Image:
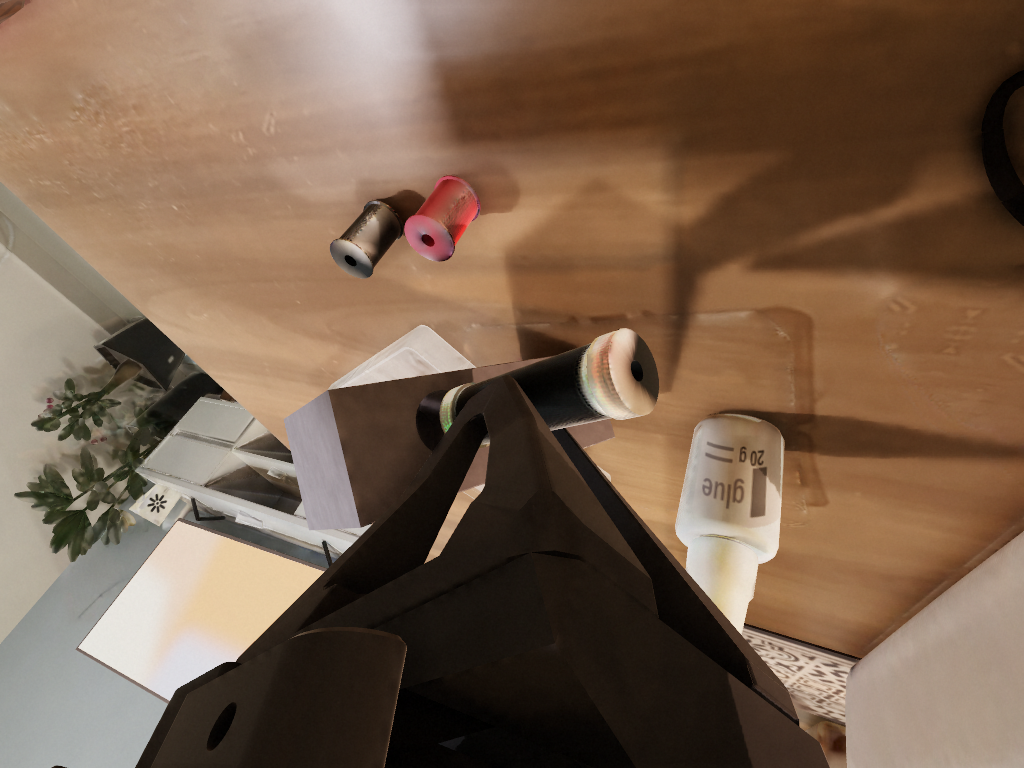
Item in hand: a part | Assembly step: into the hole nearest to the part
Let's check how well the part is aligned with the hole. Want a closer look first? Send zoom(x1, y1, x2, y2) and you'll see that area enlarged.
zoom(390, 230, 720, 560)
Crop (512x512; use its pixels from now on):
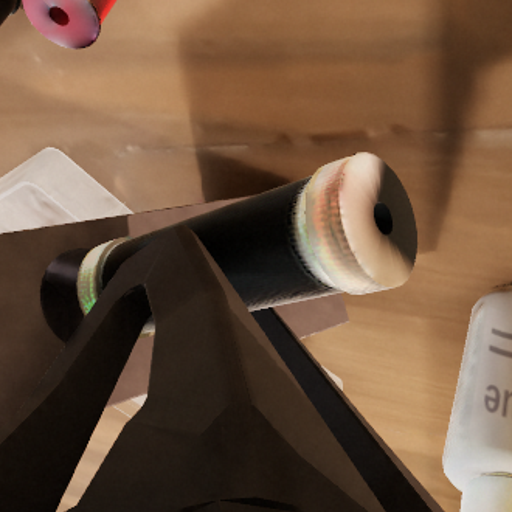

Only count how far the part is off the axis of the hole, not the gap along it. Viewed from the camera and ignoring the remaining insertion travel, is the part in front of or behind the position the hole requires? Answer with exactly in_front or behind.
behind

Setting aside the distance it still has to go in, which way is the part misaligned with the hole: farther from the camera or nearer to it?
Farther

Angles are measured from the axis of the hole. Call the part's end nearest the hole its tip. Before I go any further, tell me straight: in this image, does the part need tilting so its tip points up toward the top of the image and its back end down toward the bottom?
No

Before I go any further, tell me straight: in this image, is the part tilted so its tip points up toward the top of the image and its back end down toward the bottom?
Yes

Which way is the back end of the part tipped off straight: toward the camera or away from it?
The back end is tipped away from the camera.

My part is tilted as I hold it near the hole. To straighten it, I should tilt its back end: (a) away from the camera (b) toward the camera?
b
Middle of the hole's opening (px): (87, 299)
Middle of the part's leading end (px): (115, 292)
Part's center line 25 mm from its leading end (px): (203, 268)
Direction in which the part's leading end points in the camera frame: [-0.70, 0.22, 0.68]
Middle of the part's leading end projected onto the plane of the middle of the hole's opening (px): (100, 297)
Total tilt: 6 degrees
